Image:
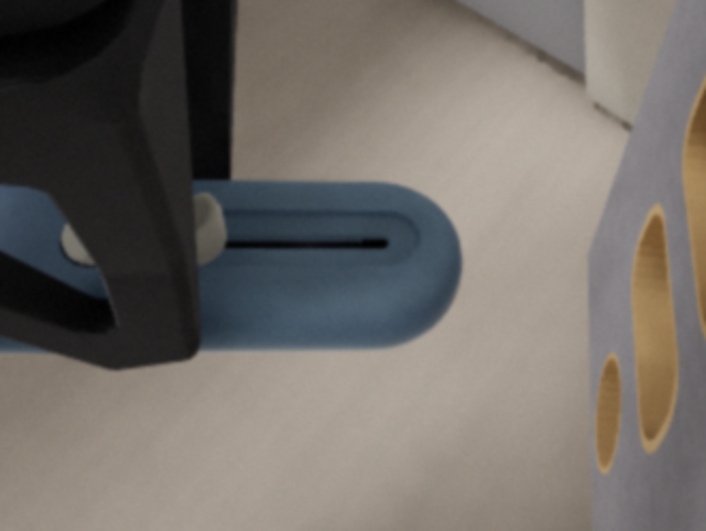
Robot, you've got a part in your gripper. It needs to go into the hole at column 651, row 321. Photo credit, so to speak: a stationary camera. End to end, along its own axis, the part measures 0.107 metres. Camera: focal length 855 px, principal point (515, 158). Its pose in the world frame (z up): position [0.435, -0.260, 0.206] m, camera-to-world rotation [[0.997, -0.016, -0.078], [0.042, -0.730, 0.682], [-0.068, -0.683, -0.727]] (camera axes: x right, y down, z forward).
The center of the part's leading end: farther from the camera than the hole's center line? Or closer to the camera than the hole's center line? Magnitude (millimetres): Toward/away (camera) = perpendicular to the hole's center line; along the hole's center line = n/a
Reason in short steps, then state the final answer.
Leading end at (462, 263), hole at (651, 321)
Gap along the axis ≈ 30.3 mm
Pushed straight in, it lands at (632, 283)
Its miss has a component of 22.7 px farther from the camera
Scale that way ≈ 1.44 px/mm
Offset = 22.7 / 1.44 = 15.8 mm
So: farther, 15.8 mm
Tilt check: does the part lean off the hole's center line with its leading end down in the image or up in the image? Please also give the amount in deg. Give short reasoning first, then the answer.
Leading end at (462, 263)
50 mm back along its center line: (162, 262)
If it were straight, that would be at (169, 228)
The difference has a component of 35.3 px down in the image
At about 6.03 px/mm, that's 35.3 / 6.03 = 5.9 mm
Its rear end leans asin(5.9 / 50) = 7° that way, so its leading end points up in the image
So: up, 7°
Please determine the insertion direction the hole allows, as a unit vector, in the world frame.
[0.98, 0.00, -0.21]
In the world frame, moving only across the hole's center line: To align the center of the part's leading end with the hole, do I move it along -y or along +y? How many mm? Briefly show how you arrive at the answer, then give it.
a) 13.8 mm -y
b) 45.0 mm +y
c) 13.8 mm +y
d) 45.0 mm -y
Move down in the image ≈ 5.9 mm, along [-0.12, -0.82, -0.56]
Move farther from the camera ≈ -15.7 mm, along [-0.17, 0.57, -0.80]
y: 5.9 × -0.82 + -15.7 × 0.57 = -13.8 mm
So: a
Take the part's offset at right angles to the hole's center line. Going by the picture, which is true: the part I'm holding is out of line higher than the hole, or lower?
higher
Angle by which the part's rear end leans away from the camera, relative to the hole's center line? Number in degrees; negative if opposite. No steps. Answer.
-2
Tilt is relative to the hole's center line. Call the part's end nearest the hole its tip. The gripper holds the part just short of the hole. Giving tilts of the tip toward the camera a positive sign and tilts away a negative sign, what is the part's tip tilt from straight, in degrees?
-2°
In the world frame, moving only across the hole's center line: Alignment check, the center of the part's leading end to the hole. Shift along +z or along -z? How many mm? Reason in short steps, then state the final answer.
Move down in the image ≈ 5.9 mm, along [-0.12, -0.82, -0.56]
Move farther from the camera ≈ -15.7 mm, along [-0.17, 0.57, -0.80]
z: 5.9 × -0.56 + -15.7 × -0.8 = 9.3 mm
So: +z, 9.3 mm
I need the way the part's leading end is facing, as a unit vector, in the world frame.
[0.98, 0.12, -0.17]
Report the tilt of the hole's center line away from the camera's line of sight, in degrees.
75°
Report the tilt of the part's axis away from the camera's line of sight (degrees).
86°
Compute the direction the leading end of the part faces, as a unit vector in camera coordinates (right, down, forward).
[0.99, 0.02, 0.13]
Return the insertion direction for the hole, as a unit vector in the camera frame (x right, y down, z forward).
[0.99, 0.13, 0.08]
